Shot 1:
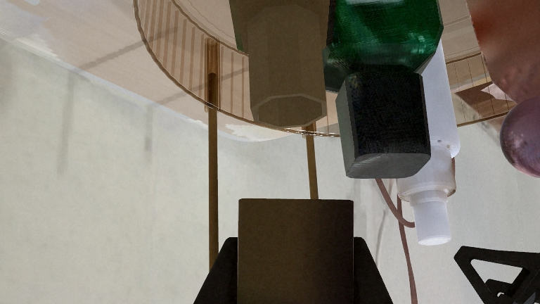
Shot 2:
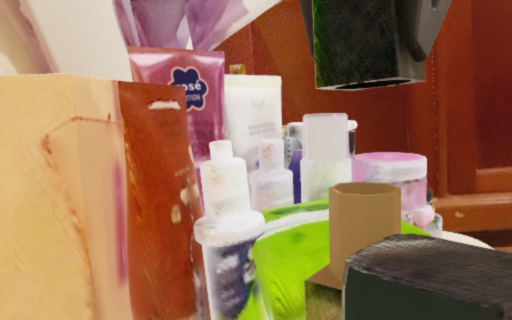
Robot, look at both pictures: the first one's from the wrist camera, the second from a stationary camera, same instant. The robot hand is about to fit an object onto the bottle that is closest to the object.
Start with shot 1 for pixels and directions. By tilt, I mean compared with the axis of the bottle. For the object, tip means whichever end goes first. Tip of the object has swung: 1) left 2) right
2

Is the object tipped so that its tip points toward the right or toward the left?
Its tip points toward the right.

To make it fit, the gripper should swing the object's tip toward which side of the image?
Left

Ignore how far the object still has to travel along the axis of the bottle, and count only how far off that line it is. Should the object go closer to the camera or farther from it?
Farther
